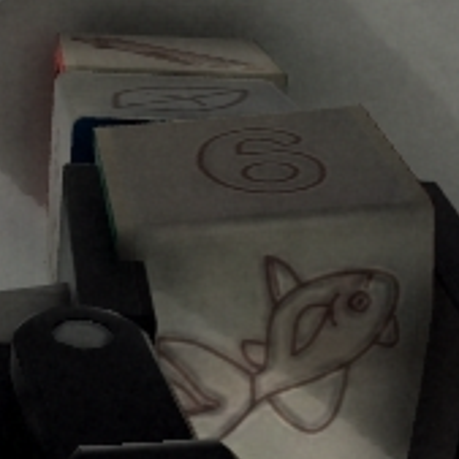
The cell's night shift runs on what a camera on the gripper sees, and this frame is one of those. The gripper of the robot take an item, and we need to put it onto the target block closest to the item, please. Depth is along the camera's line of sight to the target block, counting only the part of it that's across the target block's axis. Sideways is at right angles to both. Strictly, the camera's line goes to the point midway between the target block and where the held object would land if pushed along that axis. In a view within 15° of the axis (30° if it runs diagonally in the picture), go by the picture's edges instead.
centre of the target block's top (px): (192, 244)
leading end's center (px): (229, 234)
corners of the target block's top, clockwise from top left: (72, 116), (333, 128), (308, 368), (57, 356)
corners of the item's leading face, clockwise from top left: (92, 124), (359, 102), (361, 338), (108, 358)
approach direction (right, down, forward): [0.02, -0.22, 0.98]
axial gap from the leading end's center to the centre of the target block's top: 1.8 mm
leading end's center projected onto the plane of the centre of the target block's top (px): (227, 229)
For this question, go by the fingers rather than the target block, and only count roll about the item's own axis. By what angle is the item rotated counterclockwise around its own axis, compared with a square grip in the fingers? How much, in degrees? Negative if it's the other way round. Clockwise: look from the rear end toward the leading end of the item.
8
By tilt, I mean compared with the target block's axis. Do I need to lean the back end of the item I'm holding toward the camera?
Yes.
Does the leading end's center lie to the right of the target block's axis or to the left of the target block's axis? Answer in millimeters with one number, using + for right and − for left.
4.4
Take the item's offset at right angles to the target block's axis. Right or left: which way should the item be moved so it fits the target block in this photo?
left
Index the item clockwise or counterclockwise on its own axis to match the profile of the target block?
clockwise
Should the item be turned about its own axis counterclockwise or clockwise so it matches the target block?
clockwise
